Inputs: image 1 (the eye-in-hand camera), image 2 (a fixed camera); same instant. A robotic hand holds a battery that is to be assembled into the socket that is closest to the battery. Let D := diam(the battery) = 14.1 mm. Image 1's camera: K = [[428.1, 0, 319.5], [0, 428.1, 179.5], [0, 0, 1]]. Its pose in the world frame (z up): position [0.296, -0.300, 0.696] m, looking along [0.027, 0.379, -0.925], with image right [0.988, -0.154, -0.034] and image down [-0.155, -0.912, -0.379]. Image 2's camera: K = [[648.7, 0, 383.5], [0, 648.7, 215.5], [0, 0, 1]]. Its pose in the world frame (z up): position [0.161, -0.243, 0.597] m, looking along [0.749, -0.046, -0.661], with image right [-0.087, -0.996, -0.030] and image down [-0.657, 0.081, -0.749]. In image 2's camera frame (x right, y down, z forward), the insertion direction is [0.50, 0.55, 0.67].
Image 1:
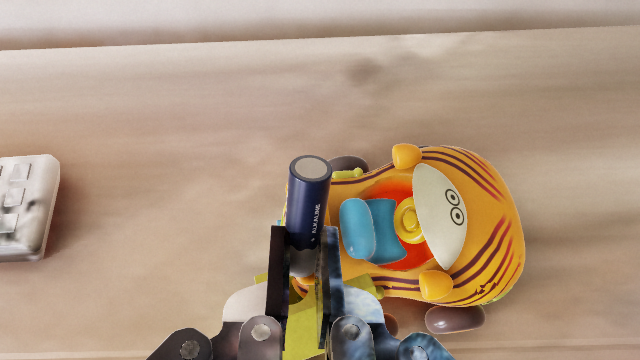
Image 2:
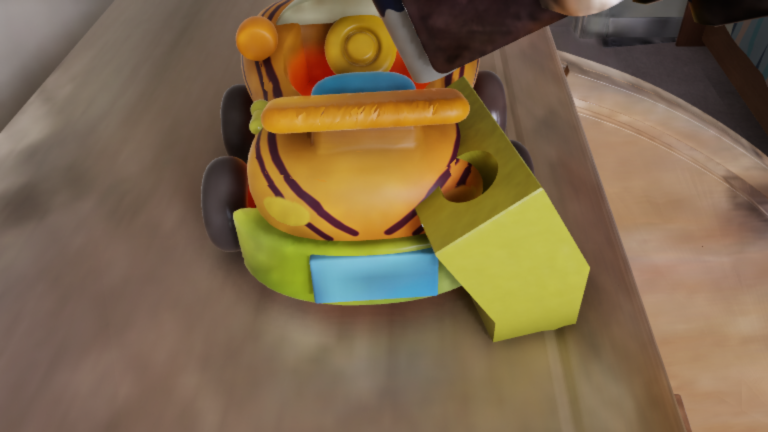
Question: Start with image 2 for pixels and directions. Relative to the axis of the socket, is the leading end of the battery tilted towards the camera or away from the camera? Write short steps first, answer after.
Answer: If it were straight, the battery would be seen about 55° from end-on
It's seen about 72° from end-on
Its back end leans 72 - 55 = 17° away from the camera, so its leading end points towards the camera
=> towards
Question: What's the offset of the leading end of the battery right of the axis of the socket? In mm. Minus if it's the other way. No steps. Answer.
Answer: 8.8
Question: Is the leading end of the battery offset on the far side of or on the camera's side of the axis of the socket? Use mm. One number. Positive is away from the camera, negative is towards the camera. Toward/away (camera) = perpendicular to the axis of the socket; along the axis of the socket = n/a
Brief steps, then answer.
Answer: Image 2: leading end at (444, 71), socket at (467, 176)
Image 1: leading end at (299, 265), socket at (291, 290)
Let g be the gap along the axis, d the offset away from image 2's camera, and s the offset to the right in image 2
s ≈ 8.8 mm
In image 2 it looks 21.6 mm out along the axis: 0.72 g + 0.69 d - 0.03 s = 21.6
In image 1 it looks 6.3 mm across the axis (right is positive): 1.0 d - 0.07 s = 6.3
Solving: g = 23.7 mm, d = 6.9 mm
=> 6.9
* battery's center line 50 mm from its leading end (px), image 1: (311, 168)
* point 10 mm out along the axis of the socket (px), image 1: (286, 276)
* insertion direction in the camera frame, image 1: [0.20, 0.76, 0.62]
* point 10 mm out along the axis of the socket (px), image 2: (449, 150)
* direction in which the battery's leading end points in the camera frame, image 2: [0.46, 0.76, 0.45]
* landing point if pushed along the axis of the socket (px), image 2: (487, 138)
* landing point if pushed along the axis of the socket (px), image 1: (311, 299)
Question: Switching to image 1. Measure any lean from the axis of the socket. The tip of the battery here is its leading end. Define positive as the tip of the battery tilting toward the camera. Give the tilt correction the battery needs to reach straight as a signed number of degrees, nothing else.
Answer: 8
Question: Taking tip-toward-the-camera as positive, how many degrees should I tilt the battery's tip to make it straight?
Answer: 8 degrees
